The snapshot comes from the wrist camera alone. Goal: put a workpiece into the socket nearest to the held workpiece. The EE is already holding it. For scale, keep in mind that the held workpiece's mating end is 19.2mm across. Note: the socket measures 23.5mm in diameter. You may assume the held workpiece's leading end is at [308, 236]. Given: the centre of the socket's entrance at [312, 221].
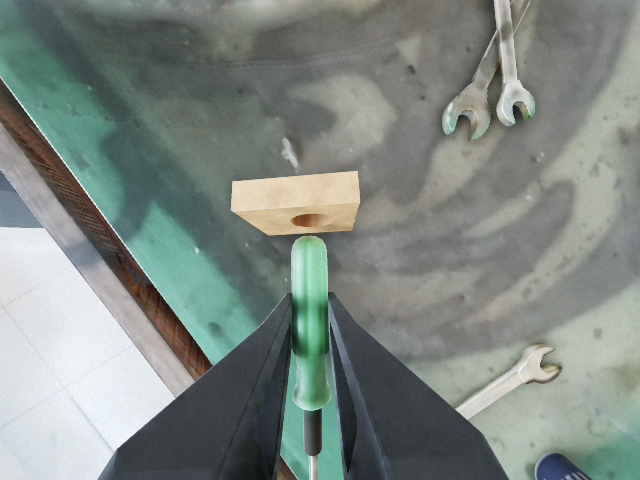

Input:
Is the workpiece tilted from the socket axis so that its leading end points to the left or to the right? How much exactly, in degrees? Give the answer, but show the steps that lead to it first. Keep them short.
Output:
Leading end at [308, 236]
50 mm back along its center line: [310, 330]
If it were straight, that would be at [311, 333]
The difference has a component of 1.0 px to the left
At about 1.95 px/mm, that's 1.0 / 1.95 = 0.5 mm
Its rear end leans asin(0.5 / 50) = 1° that way, so its leading end points to the right
Answer: right, 1°
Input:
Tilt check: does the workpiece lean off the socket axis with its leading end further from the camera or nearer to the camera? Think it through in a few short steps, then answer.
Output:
If it were straight, the workpiece would be seen about 76° from end-on
It's seen about 82° from end-on
Its rear end leans 82 - 76 = 6° further from the camera, so its leading end points nearer to the camera
Answer: nearer
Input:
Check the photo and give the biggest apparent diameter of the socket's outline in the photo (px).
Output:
43 px
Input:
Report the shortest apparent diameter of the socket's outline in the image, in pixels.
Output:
13 px
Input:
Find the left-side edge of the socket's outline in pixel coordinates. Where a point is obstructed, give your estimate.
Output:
[290, 221]
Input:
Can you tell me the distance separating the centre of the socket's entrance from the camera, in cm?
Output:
10.7 cm
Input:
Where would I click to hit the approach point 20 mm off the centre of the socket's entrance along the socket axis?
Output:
[313, 257]
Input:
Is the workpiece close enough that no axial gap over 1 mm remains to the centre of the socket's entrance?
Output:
no
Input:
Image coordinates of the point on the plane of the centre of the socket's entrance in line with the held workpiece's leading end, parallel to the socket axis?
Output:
[308, 222]
